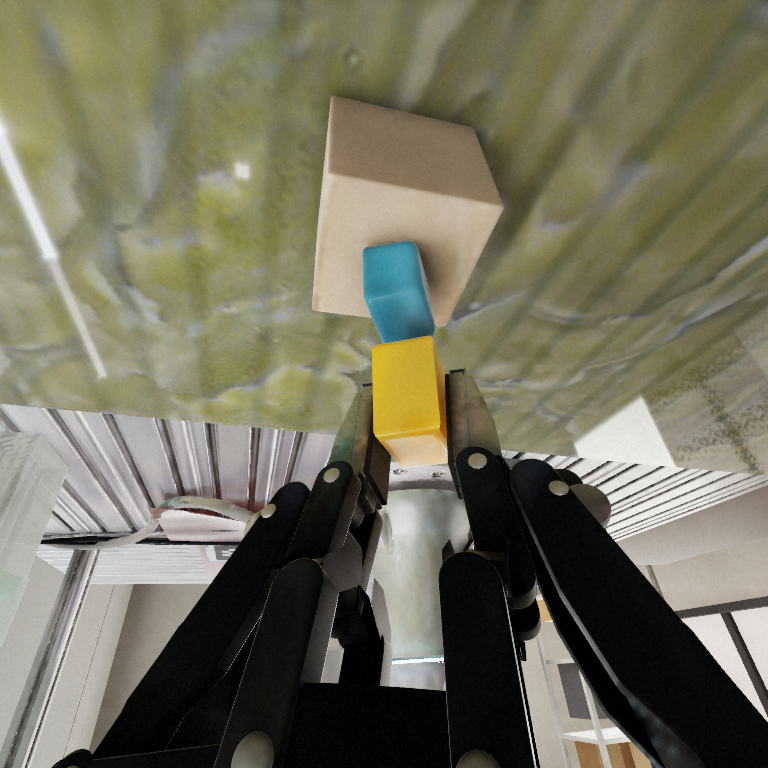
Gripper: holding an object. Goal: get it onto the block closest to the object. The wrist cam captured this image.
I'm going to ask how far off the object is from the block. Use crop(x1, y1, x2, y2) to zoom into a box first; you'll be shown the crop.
crop(270, 200, 550, 480)
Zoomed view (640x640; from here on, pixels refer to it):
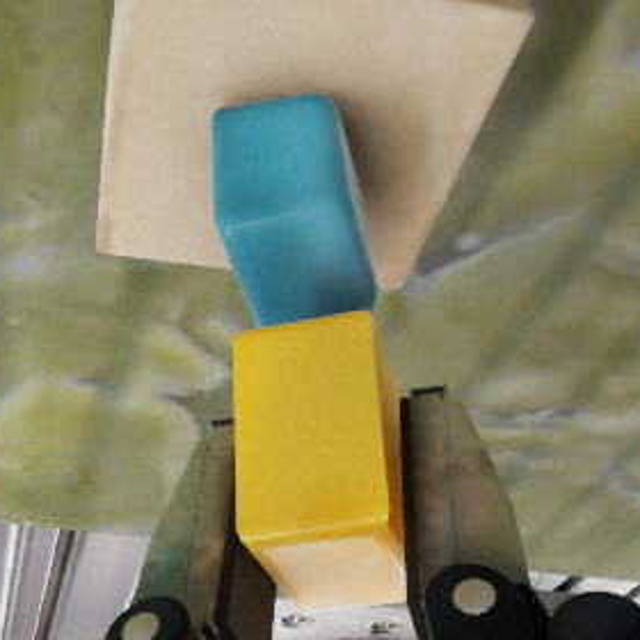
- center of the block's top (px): [304, 287]
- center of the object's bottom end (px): [324, 374]
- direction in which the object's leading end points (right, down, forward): [-0.03, -0.89, 0.46]
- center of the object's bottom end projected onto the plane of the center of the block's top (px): [316, 308]

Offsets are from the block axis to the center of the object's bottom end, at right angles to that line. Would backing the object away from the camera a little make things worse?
Yes

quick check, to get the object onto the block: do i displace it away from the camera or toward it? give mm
toward the camera, 5.2 mm

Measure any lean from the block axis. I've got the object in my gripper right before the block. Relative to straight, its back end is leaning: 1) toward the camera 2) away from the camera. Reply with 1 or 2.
2

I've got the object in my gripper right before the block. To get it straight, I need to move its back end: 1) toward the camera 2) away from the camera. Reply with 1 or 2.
1

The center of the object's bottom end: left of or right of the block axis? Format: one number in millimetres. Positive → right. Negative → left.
1.4

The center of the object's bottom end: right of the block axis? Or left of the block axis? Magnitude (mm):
right, 1.4 mm

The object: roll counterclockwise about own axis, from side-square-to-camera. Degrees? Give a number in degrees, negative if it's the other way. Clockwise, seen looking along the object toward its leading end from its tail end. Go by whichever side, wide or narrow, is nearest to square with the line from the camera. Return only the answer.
11

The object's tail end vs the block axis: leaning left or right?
left

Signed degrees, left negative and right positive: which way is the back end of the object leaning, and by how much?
-2°
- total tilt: 8°
